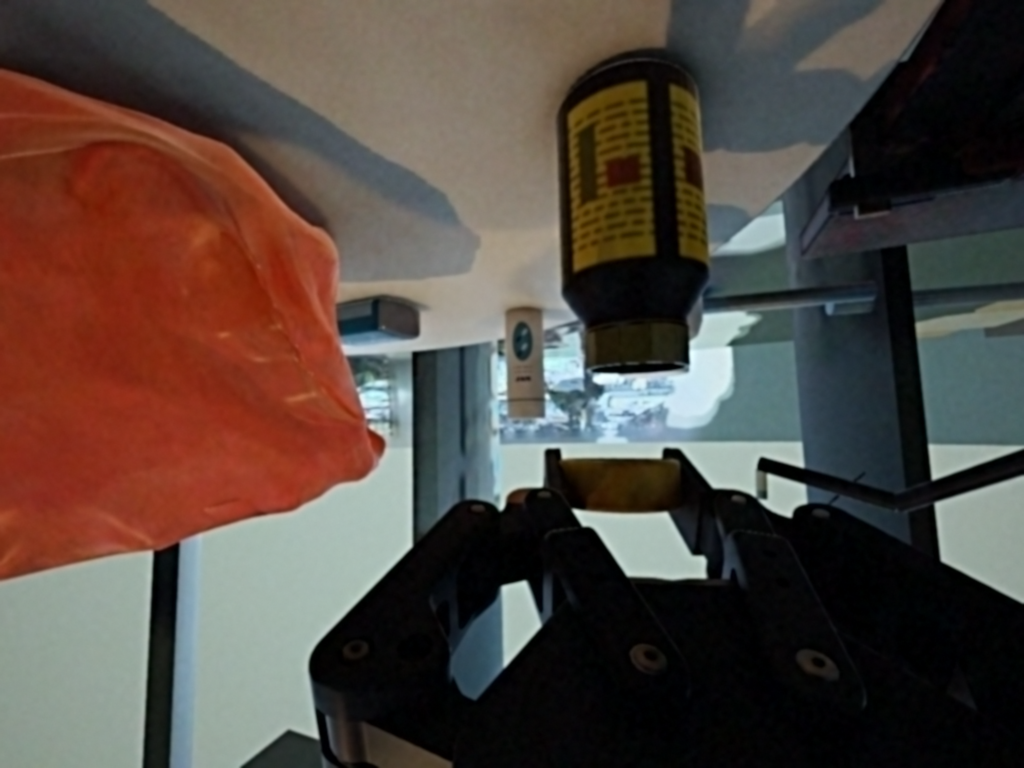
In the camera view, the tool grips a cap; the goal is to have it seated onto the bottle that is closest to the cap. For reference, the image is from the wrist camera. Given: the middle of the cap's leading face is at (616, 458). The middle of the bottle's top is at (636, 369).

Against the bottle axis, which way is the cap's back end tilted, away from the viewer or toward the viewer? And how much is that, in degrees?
Toward, 4°
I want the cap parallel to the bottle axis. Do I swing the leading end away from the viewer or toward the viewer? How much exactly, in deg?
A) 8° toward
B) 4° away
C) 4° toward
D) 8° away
C
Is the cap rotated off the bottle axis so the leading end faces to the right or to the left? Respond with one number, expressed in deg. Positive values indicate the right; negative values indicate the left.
1
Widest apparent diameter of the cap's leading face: 122 px
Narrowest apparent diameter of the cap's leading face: 3 px
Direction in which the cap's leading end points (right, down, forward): [0.01, -0.99, 0.15]
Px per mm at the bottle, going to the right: 2.9
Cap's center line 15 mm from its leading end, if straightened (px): (618, 501)
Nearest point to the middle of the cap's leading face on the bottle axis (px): (640, 458)
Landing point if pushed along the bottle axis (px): (612, 370)
